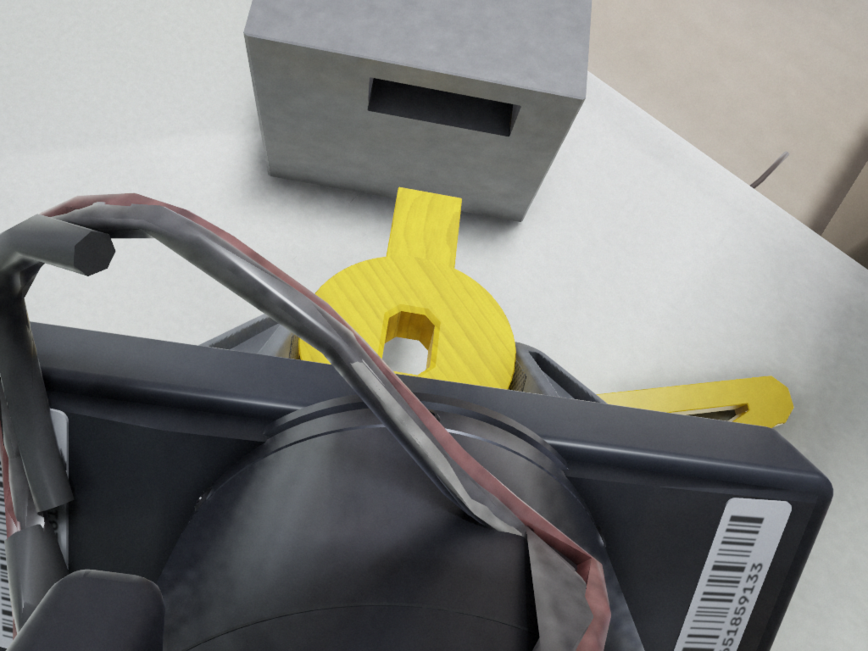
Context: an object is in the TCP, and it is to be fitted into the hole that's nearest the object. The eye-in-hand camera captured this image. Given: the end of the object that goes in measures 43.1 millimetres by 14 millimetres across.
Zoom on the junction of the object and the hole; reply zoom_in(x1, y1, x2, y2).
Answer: zoom_in(150, 80, 610, 540)
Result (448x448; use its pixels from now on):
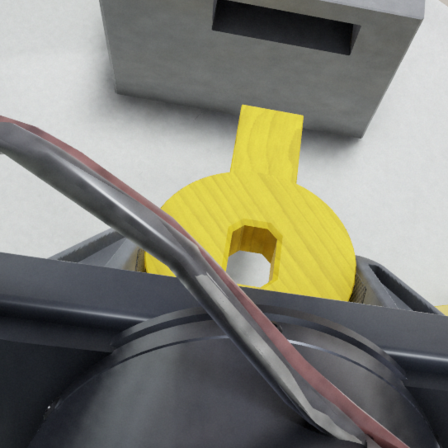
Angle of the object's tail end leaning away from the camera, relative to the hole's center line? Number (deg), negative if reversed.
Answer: -15
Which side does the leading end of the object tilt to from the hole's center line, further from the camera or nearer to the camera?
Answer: Further
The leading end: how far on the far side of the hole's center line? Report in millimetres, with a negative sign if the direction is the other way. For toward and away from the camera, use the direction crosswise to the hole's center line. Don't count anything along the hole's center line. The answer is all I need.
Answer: 2
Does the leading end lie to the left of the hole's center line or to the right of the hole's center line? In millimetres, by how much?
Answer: 0 mm
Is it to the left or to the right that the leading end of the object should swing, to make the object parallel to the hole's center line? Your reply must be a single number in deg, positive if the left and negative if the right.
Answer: 0
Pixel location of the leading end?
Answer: (269, 126)
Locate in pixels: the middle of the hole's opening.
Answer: (284, 27)
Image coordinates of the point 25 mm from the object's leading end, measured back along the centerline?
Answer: (260, 191)
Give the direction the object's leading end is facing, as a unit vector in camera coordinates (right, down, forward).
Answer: [0.10, -0.81, 0.58]
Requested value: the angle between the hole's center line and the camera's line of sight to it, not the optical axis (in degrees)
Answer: 53
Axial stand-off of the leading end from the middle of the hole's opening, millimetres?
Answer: 33 mm
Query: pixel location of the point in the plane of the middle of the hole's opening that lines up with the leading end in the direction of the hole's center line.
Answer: (283, 32)
